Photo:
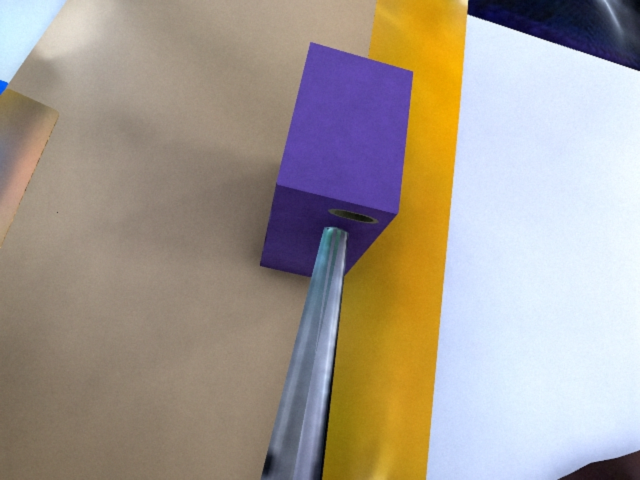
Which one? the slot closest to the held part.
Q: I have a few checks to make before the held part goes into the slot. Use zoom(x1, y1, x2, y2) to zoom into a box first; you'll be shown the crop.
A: zoom(270, 170, 440, 340)
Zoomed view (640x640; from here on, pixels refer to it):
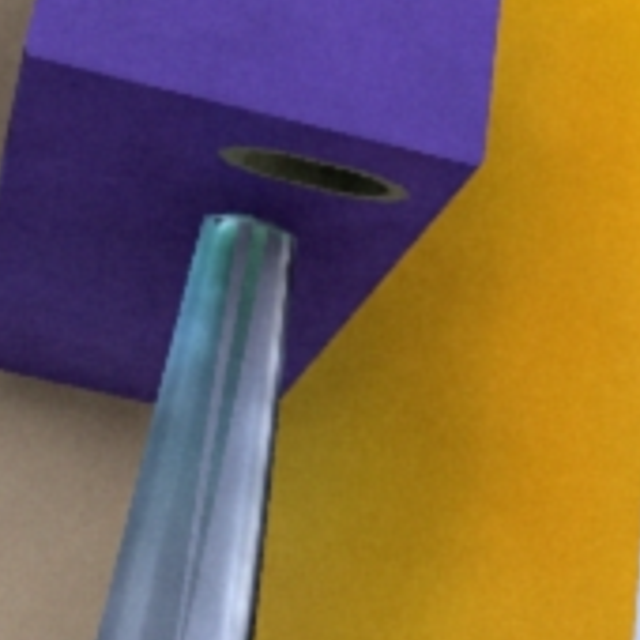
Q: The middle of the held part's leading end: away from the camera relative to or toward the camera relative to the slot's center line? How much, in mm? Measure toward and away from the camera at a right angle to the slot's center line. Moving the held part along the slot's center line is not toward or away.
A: away, 6.2 mm
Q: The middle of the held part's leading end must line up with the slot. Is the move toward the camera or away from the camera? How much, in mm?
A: toward, 6.2 mm
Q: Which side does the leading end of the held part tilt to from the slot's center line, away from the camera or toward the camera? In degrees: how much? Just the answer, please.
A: 0°
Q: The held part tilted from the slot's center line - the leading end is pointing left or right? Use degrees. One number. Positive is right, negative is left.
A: +1
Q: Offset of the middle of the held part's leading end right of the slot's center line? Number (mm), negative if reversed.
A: -4.3
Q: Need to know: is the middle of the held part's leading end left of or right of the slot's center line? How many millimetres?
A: left, 4.3 mm
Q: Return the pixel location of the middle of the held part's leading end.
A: [252, 219]
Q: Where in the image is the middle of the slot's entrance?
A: [314, 174]
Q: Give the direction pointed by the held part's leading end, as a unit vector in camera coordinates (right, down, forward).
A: [0.18, -0.90, 0.40]
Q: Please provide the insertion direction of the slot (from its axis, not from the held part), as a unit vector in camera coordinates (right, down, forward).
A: [0.17, -0.90, 0.39]
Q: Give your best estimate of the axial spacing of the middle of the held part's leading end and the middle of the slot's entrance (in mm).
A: 1.8 mm
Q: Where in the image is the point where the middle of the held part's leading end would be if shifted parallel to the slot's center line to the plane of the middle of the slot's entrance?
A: [255, 200]
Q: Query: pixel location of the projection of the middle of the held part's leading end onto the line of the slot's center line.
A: [311, 194]
